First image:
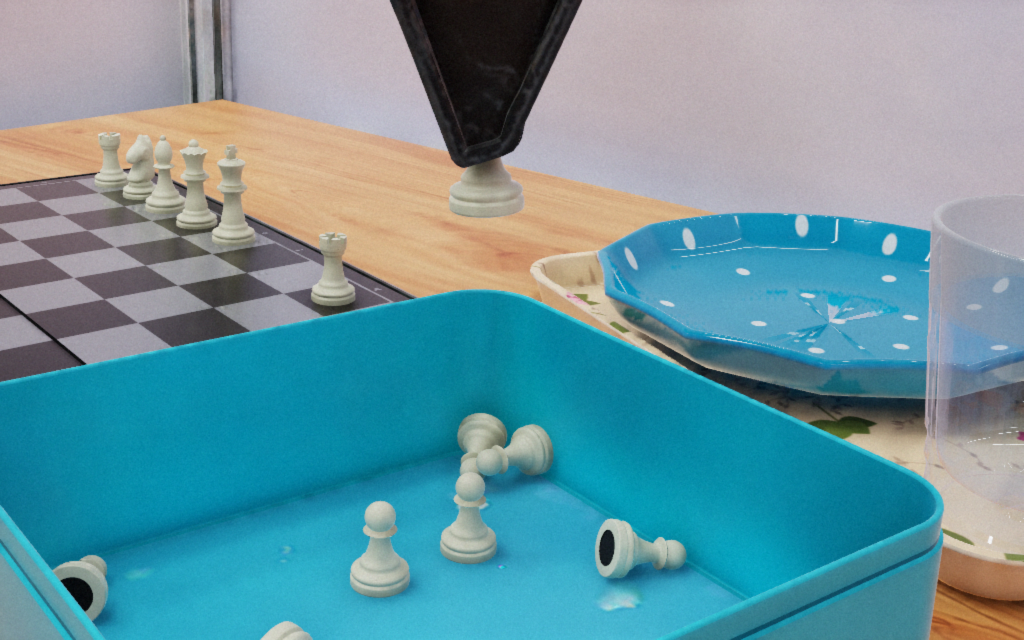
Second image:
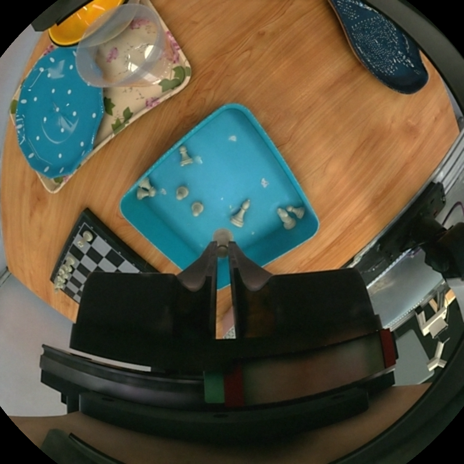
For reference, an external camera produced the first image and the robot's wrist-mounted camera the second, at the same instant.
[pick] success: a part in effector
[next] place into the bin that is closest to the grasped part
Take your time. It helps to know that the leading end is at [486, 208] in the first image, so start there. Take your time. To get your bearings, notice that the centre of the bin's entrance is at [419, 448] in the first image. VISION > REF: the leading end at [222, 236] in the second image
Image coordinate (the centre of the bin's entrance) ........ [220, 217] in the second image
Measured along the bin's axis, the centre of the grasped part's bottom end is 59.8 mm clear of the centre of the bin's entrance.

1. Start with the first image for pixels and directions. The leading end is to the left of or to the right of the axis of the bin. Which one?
right
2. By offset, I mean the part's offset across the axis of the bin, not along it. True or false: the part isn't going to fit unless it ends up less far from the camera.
False
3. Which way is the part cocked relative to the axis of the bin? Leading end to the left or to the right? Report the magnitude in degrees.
right, 3°
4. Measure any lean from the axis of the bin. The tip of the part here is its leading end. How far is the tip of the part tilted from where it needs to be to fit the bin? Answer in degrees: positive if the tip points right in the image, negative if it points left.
+3°
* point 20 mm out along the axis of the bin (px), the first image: [420, 369]
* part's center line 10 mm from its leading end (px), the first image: [485, 163]
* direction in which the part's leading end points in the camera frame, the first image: [0.02, 0.94, 0.33]
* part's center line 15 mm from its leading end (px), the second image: [222, 248]
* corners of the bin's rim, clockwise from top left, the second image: [115, 207], [237, 97], [322, 229], [211, 293]
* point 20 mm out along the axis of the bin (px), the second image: [219, 226]
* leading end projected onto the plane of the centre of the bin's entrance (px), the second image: [224, 205]
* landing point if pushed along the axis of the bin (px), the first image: [478, 458]
